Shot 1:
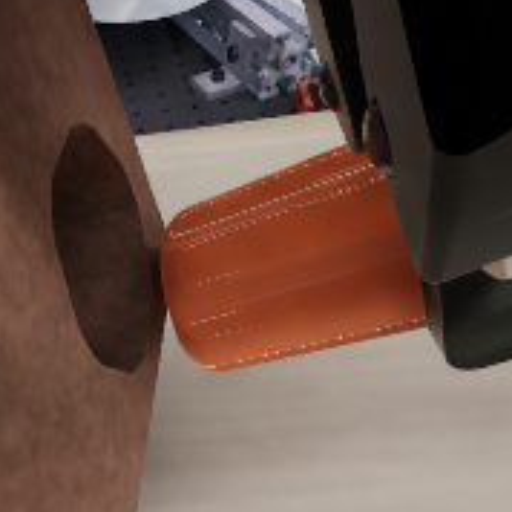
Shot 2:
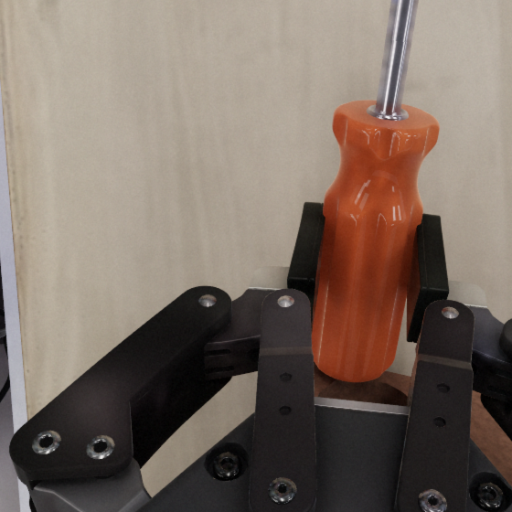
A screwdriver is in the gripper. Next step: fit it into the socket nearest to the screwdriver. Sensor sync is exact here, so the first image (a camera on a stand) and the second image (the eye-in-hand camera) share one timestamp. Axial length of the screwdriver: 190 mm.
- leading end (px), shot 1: (178, 301)
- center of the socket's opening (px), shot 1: (112, 258)
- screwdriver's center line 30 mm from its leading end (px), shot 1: (368, 243)
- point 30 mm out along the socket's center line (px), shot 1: (346, 202)
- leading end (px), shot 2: (349, 361)
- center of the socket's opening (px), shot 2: (371, 412)
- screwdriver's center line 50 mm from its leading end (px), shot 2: (369, 228)
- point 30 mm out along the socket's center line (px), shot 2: (396, 331)
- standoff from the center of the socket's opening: 3.9 mm
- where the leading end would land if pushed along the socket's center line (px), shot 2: (346, 370)
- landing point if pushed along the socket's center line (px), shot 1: (157, 305)

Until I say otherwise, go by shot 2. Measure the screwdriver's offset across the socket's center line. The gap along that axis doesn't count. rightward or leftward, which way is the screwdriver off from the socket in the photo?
leftward

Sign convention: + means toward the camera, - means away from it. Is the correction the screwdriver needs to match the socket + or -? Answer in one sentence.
The correction is +.

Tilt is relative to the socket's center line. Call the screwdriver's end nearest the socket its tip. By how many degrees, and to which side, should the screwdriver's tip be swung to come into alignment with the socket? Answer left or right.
6 degrees, left

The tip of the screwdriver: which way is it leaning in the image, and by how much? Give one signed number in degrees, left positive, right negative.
-6°

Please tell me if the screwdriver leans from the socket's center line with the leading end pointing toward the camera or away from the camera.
away

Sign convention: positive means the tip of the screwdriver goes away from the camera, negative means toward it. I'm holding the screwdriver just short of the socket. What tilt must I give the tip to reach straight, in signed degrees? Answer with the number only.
-5
